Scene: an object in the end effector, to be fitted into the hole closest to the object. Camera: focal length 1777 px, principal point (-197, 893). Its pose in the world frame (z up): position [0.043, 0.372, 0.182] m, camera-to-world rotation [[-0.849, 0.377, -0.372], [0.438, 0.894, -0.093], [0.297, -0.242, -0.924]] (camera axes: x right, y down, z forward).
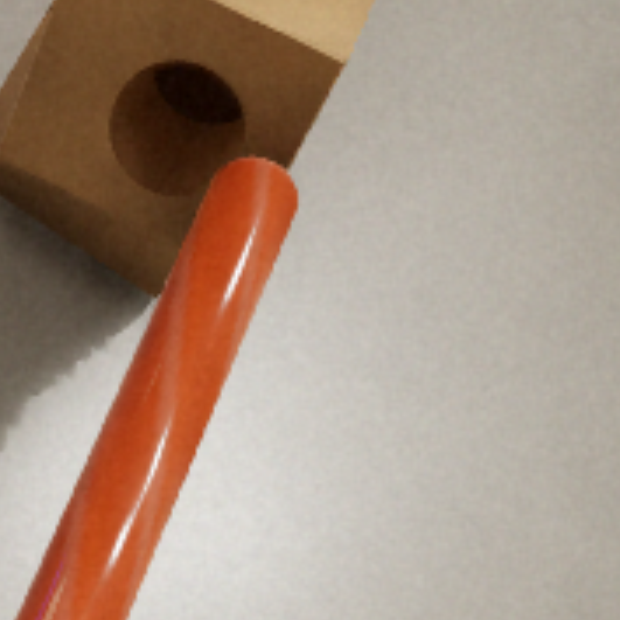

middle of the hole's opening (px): (176, 130)
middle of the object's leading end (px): (255, 193)
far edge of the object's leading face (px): (237, 225)
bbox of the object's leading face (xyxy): [211, 154, 300, 230]
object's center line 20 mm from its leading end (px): (192, 337)
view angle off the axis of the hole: 27 degrees
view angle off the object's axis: 41 degrees
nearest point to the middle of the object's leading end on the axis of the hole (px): (162, 155)
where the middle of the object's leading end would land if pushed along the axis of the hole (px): (267, 167)
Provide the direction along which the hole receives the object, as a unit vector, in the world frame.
[-0.80, -0.52, -0.28]
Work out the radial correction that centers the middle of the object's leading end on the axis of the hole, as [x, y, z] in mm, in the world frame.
[5.6, -7.4, -2.3]
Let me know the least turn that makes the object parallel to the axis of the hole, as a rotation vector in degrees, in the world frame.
[8, -10, -4]
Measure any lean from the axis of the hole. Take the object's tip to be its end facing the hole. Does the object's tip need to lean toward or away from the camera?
It needs to lean away from the camera.
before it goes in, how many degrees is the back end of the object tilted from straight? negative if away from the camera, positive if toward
-13°
